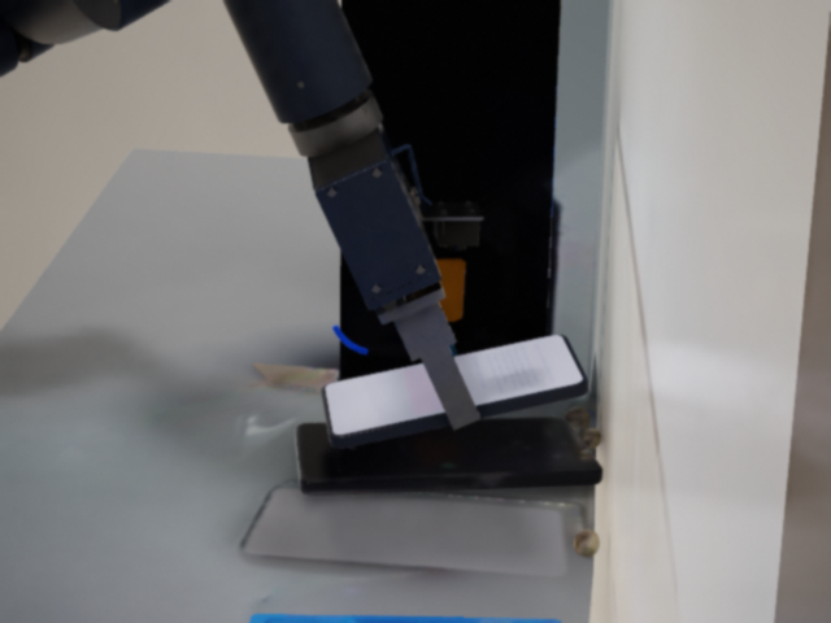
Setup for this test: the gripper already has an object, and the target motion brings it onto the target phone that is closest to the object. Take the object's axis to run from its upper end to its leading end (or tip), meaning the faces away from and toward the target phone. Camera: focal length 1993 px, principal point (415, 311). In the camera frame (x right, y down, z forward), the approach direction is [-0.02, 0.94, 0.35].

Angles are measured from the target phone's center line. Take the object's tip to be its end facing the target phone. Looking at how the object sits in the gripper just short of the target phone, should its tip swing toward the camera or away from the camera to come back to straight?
Its tip should swing 2° toward the camera.
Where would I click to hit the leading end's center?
(453, 395)
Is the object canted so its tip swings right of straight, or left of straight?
Right
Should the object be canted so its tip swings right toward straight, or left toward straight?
Left
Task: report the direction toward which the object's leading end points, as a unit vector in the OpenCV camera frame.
[0.18, 0.91, 0.37]
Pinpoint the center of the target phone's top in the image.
(444, 446)
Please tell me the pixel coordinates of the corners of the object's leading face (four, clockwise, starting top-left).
(322, 395), (566, 342), (592, 395), (331, 451)
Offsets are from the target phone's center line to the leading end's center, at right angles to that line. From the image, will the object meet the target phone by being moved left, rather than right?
Yes
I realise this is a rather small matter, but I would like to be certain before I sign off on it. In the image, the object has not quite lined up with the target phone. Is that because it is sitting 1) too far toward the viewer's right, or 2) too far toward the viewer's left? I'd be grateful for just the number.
1
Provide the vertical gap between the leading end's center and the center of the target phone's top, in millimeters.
32.5 mm
